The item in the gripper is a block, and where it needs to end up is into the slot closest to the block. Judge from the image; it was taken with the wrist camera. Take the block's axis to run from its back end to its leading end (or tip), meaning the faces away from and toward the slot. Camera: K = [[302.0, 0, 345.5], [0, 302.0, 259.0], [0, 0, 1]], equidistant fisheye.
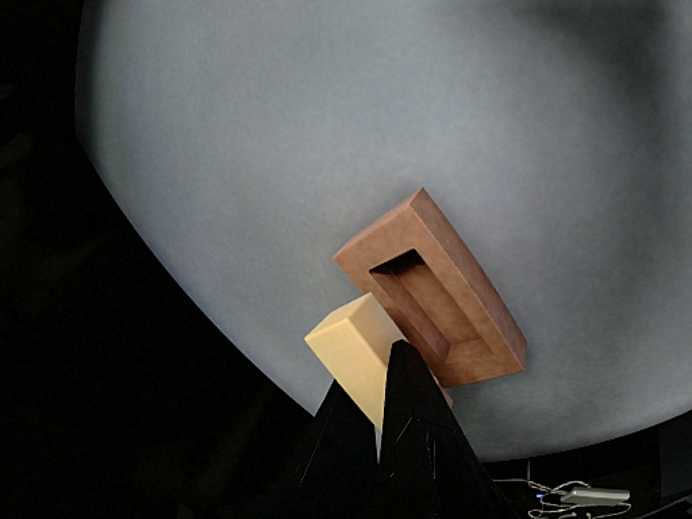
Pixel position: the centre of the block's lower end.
[394, 358]
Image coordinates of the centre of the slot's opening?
[434, 314]
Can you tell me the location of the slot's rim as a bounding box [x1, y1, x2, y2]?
[368, 250, 493, 362]
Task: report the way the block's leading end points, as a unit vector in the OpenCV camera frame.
[0.43, -0.31, 0.85]
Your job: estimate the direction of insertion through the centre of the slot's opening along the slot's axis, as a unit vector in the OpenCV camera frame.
[0.47, -0.52, 0.72]
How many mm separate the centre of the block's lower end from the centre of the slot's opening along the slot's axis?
22.4 mm
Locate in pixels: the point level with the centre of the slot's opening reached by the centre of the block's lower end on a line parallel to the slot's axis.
[411, 322]
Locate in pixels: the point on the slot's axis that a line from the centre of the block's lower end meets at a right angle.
[418, 353]
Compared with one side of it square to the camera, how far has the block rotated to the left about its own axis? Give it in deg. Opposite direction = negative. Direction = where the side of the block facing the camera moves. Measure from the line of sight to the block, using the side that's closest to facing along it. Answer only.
-32.2
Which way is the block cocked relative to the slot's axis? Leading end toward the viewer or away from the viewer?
Away
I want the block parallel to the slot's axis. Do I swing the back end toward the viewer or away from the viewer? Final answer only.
Away
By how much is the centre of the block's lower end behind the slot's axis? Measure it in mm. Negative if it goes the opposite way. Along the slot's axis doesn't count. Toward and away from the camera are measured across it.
9.8
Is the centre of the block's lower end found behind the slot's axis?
Yes
